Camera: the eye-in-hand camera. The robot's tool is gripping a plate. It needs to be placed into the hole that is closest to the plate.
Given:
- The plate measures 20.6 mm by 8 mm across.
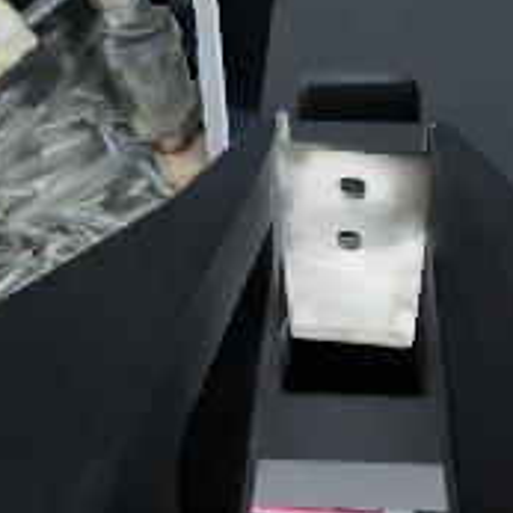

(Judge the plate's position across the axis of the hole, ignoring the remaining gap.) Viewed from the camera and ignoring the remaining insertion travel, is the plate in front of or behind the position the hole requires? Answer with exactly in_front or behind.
behind
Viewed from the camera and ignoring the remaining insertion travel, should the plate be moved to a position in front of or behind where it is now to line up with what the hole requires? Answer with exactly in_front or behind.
in_front
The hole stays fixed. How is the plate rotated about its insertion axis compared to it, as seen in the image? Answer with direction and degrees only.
clockwise 4 degrees
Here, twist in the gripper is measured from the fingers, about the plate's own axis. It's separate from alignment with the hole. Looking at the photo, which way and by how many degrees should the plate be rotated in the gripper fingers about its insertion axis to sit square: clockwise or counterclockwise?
counterclockwise, 4°
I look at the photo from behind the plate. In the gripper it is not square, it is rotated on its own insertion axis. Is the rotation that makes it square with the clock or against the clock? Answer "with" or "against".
against
